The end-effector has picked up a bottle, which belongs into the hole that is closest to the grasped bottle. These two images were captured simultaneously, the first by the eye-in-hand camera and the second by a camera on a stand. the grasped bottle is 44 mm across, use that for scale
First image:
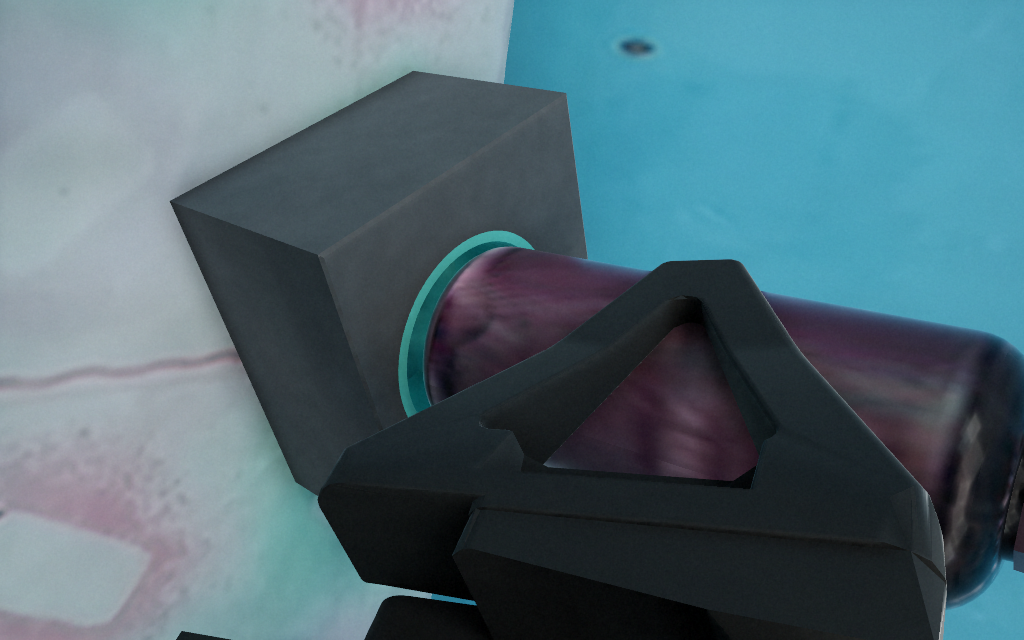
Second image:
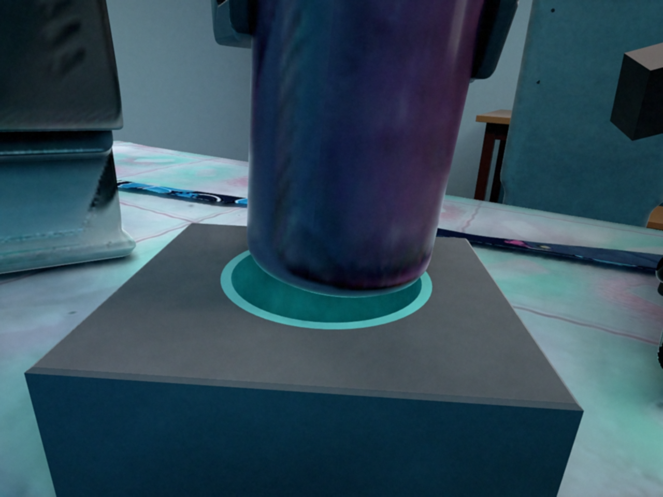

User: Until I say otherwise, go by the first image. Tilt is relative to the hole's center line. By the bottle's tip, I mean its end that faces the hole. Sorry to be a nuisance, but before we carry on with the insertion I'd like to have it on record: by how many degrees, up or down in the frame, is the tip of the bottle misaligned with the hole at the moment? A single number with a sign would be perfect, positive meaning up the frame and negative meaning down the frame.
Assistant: -5°
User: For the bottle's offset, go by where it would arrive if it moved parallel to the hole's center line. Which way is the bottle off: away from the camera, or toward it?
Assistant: toward
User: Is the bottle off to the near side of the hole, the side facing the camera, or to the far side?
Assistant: near
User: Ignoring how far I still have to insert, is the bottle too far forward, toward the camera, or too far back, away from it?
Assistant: It's too far forward.
